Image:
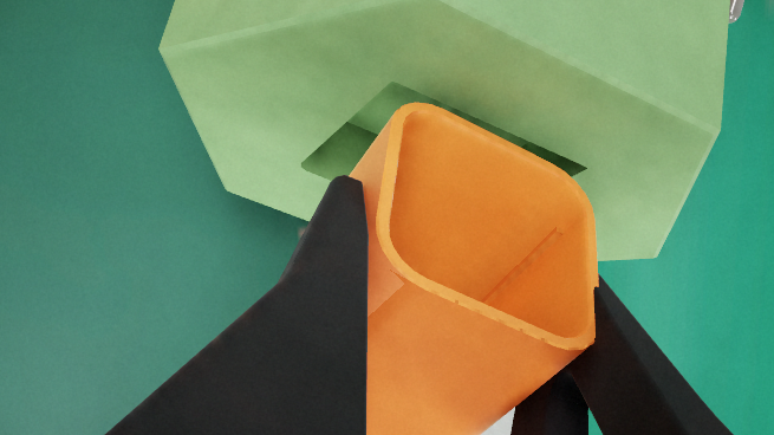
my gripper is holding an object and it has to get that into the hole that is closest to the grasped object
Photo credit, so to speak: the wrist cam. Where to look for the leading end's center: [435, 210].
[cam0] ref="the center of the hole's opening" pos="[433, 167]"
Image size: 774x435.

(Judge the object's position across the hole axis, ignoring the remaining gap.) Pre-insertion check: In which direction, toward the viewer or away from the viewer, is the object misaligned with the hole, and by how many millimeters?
Toward the viewer, 6.4 mm

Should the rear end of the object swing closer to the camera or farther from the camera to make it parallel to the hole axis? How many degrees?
farther, 22°

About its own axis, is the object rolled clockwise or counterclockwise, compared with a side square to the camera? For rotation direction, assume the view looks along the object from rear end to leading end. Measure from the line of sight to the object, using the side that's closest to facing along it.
clockwise

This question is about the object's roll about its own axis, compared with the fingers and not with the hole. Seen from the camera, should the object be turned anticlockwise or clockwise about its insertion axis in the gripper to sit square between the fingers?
Anticlockwise

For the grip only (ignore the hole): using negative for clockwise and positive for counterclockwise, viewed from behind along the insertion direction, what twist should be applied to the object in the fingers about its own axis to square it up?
5°

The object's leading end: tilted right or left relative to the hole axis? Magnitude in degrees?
left, 4°

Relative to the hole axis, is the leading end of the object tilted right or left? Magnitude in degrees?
left, 4°

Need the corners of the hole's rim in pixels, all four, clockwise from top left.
[295, 166], [392, 80], [588, 167], [464, 233]

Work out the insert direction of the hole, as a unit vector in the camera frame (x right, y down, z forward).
[0.18, -0.90, 0.40]

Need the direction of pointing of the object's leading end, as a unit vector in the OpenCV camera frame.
[0.07, -0.70, 0.71]

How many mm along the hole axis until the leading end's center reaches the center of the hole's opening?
10.1 mm

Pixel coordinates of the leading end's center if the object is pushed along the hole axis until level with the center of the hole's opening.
[447, 151]

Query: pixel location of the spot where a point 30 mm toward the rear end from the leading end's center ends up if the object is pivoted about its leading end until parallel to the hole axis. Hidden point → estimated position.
[396, 407]

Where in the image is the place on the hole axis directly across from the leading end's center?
[422, 224]
